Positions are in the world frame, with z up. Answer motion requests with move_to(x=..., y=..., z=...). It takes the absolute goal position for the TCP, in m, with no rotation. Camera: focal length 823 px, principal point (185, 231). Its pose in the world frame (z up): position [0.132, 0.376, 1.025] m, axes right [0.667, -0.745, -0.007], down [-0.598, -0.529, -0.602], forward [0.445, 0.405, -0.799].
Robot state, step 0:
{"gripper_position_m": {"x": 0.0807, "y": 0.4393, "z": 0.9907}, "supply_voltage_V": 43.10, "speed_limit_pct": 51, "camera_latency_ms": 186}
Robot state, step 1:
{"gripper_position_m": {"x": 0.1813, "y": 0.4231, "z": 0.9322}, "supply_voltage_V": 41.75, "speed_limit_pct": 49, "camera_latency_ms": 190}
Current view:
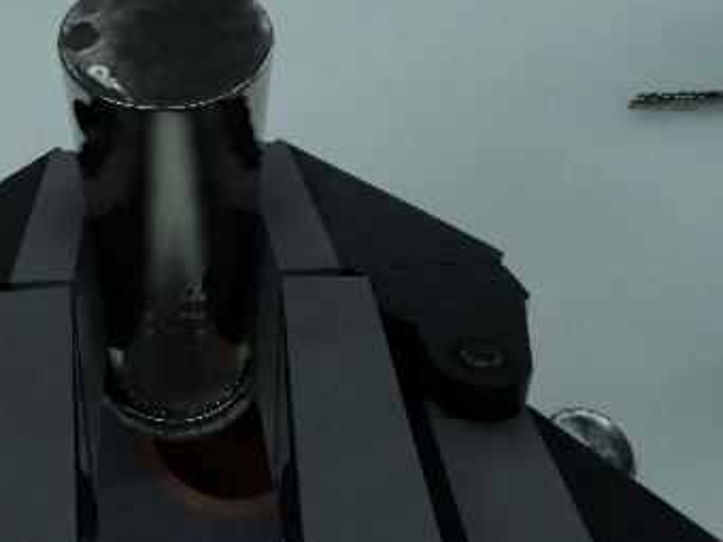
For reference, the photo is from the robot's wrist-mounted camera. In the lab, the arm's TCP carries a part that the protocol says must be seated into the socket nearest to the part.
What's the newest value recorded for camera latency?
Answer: 190 ms

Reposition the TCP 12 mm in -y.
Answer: move_to(x=0.1813, y=0.4111, z=0.9322)

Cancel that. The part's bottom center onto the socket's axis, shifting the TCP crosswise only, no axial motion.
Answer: move_to(x=0.1855, y=0.4150, z=0.9322)
